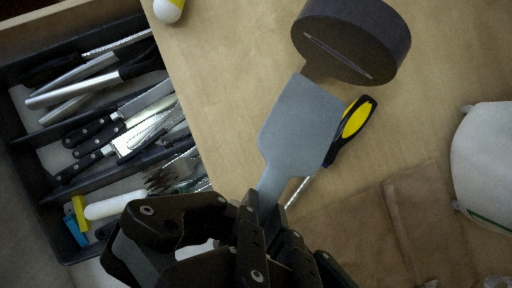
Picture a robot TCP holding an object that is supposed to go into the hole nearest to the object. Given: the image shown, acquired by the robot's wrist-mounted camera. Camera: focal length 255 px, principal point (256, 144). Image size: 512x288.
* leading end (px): (321, 87)
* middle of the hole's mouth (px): (338, 56)
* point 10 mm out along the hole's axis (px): (333, 66)
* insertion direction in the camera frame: [0.50, -0.87, 0.04]
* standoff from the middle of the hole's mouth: 30.9 mm
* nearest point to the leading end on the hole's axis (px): (321, 87)
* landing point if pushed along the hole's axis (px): (339, 56)

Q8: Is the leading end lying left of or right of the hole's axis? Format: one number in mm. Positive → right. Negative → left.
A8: 0.3

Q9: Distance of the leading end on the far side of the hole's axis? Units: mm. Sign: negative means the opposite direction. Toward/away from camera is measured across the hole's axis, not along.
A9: -0.4

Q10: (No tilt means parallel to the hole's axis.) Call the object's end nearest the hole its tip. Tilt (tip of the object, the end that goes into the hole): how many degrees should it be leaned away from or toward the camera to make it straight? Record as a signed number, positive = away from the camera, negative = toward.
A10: -11°

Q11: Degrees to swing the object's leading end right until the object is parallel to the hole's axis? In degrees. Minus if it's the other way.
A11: 3

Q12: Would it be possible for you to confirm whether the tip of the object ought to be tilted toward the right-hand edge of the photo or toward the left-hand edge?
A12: It ought to be tilted toward the right-hand edge.
